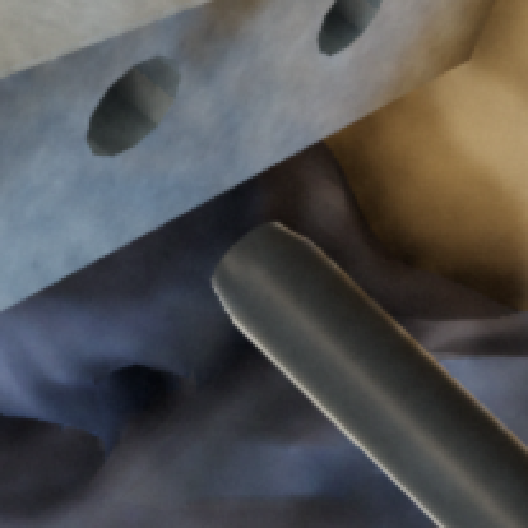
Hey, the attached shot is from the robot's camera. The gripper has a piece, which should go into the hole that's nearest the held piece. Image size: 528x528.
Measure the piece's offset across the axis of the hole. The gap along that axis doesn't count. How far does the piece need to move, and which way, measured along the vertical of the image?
4.2 mm toward the top

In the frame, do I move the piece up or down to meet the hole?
up

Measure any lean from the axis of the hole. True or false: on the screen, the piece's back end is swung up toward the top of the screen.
False

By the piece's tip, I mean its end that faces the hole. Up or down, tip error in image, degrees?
Up 3.7°

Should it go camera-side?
Yes.

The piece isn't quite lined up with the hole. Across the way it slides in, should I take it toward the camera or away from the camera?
toward
